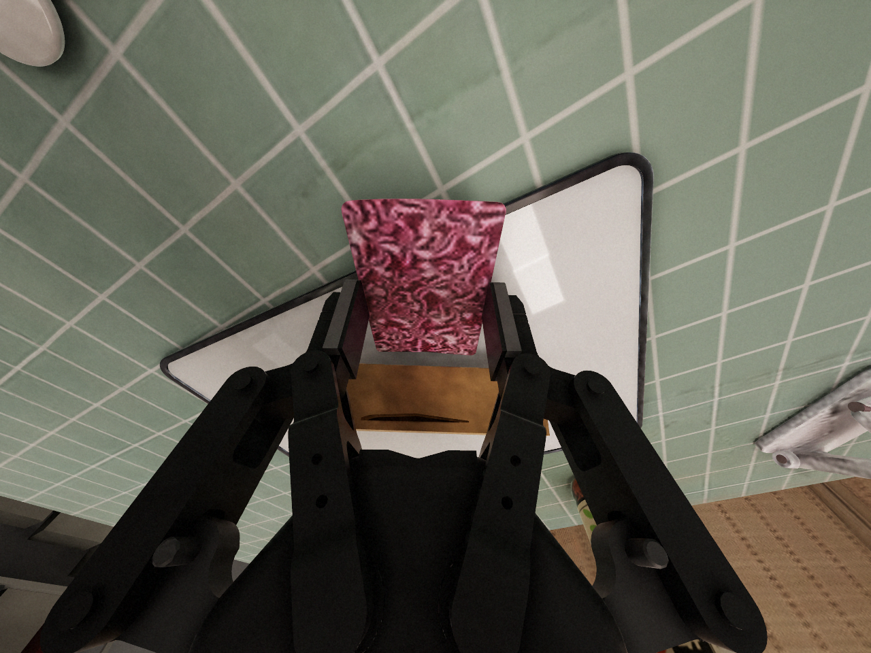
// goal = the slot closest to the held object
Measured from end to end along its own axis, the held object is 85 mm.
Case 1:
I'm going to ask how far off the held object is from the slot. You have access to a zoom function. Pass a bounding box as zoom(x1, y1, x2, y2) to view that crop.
zoom(250, 160, 620, 530)
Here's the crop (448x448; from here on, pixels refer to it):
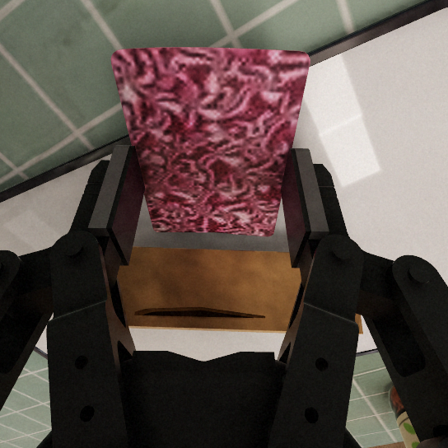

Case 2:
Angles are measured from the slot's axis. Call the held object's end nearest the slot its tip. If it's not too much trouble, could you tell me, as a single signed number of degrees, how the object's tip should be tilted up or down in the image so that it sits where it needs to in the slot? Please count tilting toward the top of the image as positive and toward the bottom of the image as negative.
+18°

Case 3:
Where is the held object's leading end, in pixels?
(213, 233)

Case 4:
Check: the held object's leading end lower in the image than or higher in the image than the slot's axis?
Higher

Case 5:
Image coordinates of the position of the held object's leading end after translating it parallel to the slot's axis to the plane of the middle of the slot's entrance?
(213, 237)

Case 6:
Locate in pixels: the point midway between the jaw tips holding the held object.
(212, 170)

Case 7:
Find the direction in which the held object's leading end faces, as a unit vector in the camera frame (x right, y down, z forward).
[-0.02, 0.67, 0.74]

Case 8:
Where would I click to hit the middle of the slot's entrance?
(200, 311)
